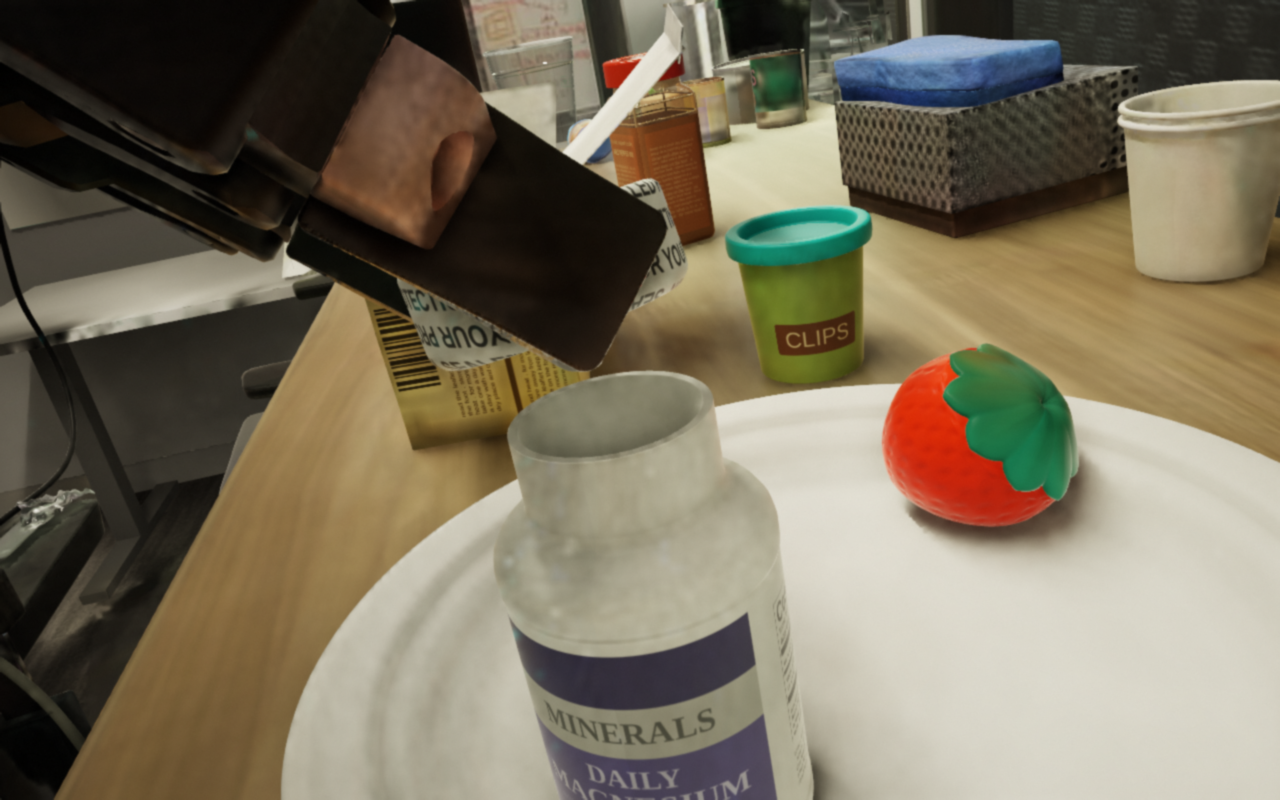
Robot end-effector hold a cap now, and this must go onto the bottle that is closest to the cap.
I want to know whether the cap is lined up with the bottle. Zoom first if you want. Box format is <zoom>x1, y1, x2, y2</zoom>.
<zoom>350, 80, 820, 550</zoom>
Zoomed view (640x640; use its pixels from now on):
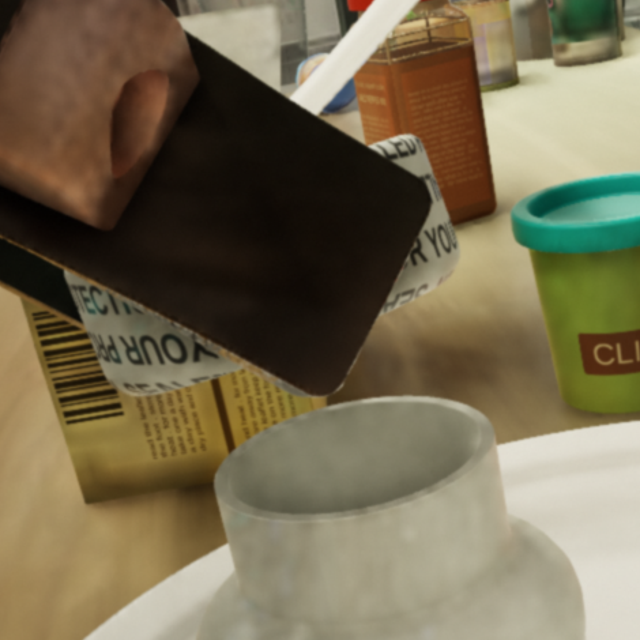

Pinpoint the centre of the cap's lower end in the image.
(292, 333)

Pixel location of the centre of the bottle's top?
(352, 452)

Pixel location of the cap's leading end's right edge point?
(462, 268)

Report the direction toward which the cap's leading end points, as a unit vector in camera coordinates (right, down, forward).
[0.34, 0.92, 0.19]

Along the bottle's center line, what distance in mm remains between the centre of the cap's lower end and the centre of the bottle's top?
15.5 mm

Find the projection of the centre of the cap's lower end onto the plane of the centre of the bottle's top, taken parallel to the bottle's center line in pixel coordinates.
(320, 463)

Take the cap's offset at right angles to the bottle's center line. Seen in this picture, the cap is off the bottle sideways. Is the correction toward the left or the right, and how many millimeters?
Toward the right, 3.8 mm

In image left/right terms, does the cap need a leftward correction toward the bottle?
No

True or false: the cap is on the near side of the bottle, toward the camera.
True

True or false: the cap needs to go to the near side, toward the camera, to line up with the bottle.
False

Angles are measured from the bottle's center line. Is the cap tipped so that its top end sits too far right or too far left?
left

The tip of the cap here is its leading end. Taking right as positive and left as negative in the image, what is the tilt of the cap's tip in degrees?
9°

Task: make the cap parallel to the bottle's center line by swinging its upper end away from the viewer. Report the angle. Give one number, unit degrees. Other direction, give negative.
-12

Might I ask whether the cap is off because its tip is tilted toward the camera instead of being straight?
Yes

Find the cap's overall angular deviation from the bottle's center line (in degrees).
15 degrees
